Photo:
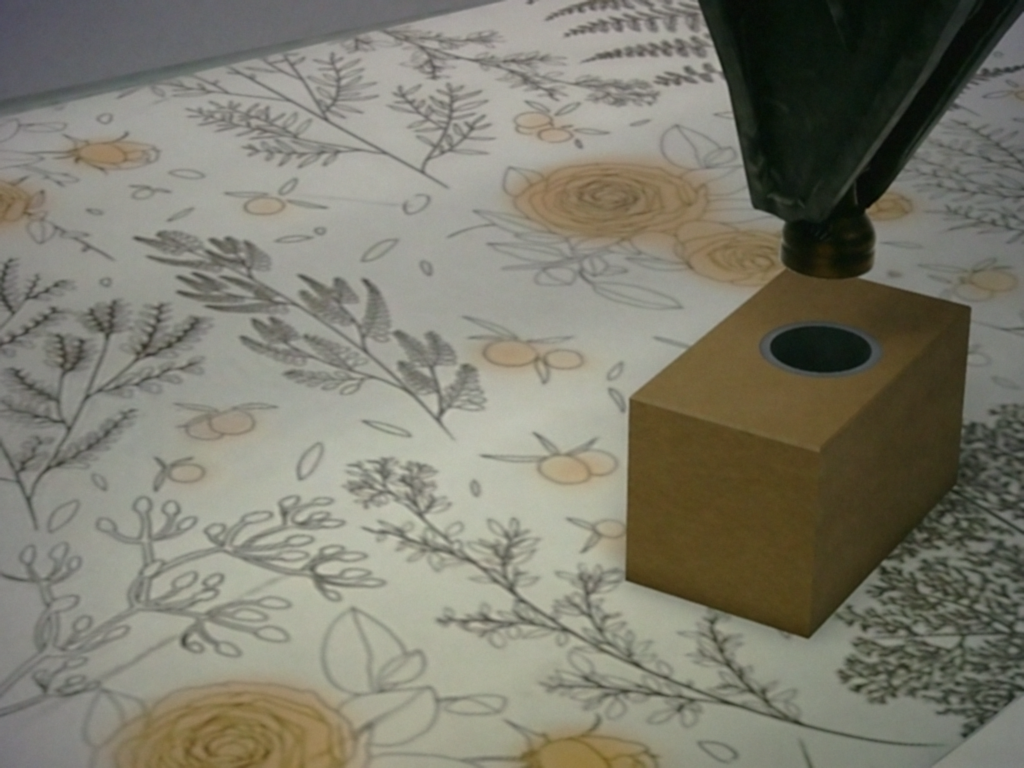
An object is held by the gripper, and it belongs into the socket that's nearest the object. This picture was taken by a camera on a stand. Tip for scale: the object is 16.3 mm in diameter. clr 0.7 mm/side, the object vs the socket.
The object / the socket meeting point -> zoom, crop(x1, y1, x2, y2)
crop(680, 220, 950, 490)
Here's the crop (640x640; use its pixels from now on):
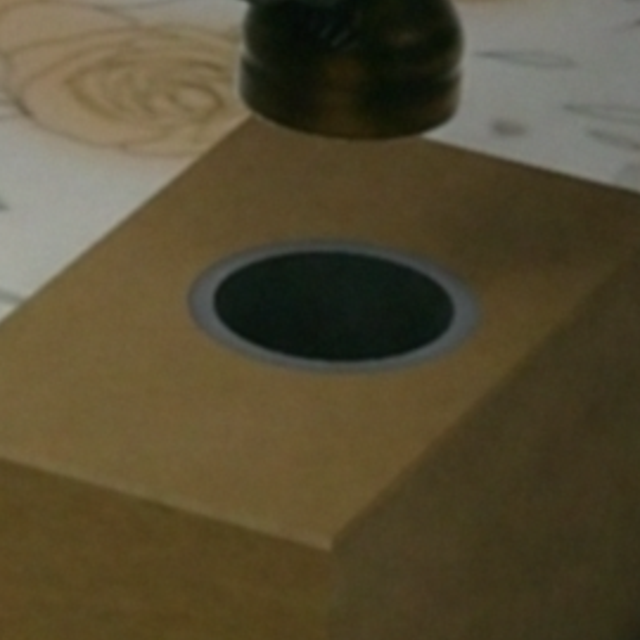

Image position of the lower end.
(347, 99)

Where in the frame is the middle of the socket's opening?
(333, 305)

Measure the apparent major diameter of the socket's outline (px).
242

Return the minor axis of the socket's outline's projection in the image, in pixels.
110

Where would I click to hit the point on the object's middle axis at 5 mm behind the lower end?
(353, 34)

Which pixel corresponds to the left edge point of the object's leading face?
(233, 90)

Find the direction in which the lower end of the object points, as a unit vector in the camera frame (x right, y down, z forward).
[-0.03, 0.90, 0.42]

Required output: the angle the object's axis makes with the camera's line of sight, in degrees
68

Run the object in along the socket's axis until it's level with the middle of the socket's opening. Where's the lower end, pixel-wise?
(336, 305)

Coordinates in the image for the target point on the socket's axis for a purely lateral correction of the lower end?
(345, 99)

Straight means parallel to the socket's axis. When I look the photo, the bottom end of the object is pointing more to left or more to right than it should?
left

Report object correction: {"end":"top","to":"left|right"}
{"end":"top","to":"left"}

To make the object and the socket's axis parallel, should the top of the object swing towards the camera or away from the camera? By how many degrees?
3° towards

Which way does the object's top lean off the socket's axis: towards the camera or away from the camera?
Away
